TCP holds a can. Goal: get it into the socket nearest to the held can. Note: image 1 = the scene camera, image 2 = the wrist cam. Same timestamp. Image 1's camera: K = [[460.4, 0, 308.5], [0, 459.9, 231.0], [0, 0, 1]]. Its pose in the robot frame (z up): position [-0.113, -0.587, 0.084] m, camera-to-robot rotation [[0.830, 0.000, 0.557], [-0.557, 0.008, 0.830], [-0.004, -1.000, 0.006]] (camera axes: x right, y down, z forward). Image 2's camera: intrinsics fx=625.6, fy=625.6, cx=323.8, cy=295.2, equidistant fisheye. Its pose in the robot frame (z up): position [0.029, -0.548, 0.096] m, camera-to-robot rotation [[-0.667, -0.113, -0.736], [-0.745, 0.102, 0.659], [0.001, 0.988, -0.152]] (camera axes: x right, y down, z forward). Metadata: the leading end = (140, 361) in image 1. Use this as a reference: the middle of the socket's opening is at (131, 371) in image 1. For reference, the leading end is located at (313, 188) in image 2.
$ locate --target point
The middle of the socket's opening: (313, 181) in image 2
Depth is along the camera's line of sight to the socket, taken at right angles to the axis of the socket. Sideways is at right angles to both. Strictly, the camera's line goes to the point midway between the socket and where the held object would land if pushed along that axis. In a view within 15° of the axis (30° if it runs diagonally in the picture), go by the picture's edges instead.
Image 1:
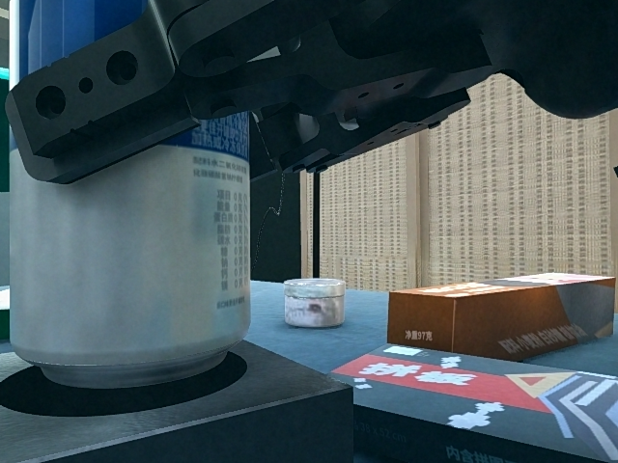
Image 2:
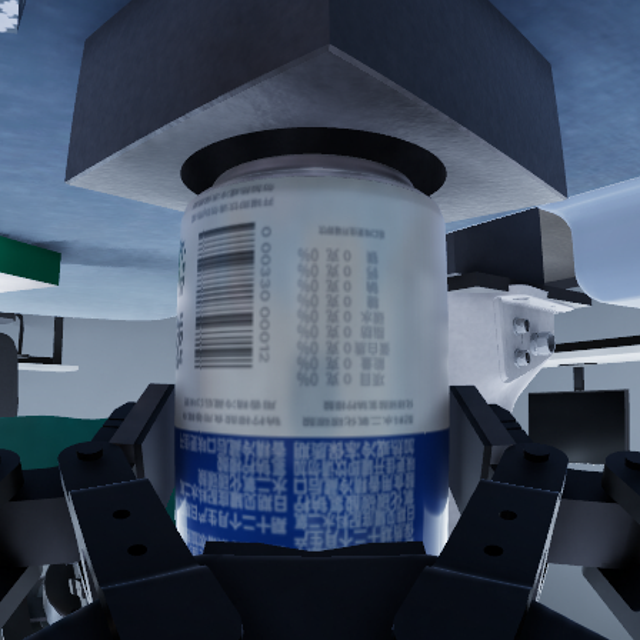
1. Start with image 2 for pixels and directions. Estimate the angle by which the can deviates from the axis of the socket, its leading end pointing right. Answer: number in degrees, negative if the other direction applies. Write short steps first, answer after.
Leading end at (313, 188)
50 mm back along its center line: (312, 393)
If it were straight, that would be at (312, 393)
The difference has a component of 0.5 px left
At about 4.27 px/mm, that's 0.5 / 4.27 = 0.1 mm
Its back end leans asin(0.1 / 50) = 0° that way
Final answer: 0
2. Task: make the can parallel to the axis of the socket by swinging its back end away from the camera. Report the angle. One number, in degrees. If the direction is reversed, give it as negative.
0
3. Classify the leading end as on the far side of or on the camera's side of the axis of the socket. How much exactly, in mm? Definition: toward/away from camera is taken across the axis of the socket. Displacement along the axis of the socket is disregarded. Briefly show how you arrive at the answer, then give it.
Image 2: leading end at (313, 188), socket at (313, 181)
Image 1: leading end at (140, 361), socket at (131, 371)
Let g be the gap along the axis, d the offset away from image 2's camera, and s the offset to the right in image 2
s ≈ -0.1 mm
In image 2 it looks 1.8 mm out along the axis: 0.94 g + 0.33 d = 1.8
In image 1 it looks 2.4 mm across the axis (right is positive): -0.87 d - 0.5 s = 2.4
Solving: g = 2.9 mm, d = -2.7 mm
Final answer: 2.7 mm to the camera's side
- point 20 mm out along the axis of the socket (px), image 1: (131, 303)
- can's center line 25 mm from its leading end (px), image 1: (140, 276)
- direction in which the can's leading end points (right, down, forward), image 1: [0.01, 1.00, -0.01]
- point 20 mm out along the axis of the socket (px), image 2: (313, 258)
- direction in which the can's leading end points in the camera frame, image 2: [0.00, -0.99, 0.15]
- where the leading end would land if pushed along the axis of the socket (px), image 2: (313, 177)
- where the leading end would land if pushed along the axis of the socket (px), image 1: (140, 371)
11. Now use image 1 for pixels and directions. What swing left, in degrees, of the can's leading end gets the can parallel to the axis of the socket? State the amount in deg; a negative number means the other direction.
0
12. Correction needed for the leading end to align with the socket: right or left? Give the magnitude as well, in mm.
2.4 mm left
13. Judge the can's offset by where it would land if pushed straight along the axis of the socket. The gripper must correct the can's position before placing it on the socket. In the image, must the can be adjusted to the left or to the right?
To the left
